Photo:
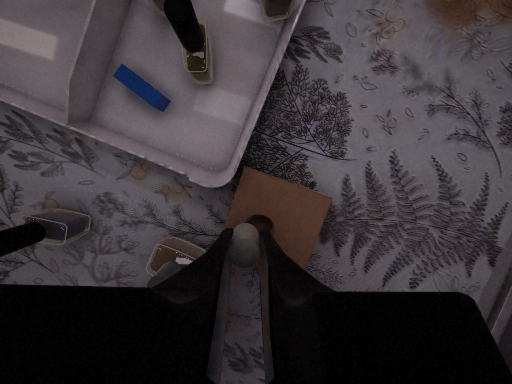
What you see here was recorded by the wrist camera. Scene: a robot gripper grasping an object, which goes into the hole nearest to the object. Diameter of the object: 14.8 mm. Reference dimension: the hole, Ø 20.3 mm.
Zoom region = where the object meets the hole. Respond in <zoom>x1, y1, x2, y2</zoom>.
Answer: <zoom>200, 180, 300, 280</zoom>
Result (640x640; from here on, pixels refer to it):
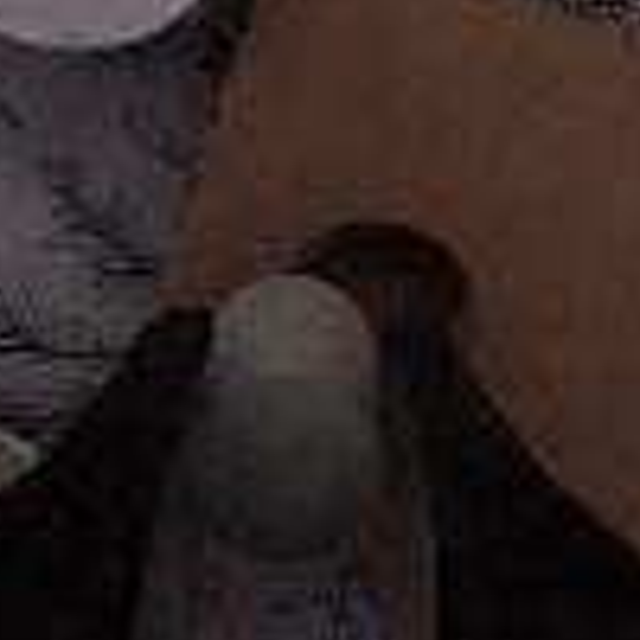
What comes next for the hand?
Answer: Move the object 8.3 mm right and 2.2 mm down in the image. Then guide it straight in.
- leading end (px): (289, 356)
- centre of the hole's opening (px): (374, 321)
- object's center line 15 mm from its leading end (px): (287, 409)
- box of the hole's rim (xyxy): [272, 220, 477, 420]
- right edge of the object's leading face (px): (374, 356)
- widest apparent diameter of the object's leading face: 169 px
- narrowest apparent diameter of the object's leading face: 163 px
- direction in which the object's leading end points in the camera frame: [-0.02, -0.12, 0.99]
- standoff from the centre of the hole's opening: 20.0 mm
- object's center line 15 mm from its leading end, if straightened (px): (288, 409)
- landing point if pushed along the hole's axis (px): (291, 300)
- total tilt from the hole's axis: 1°
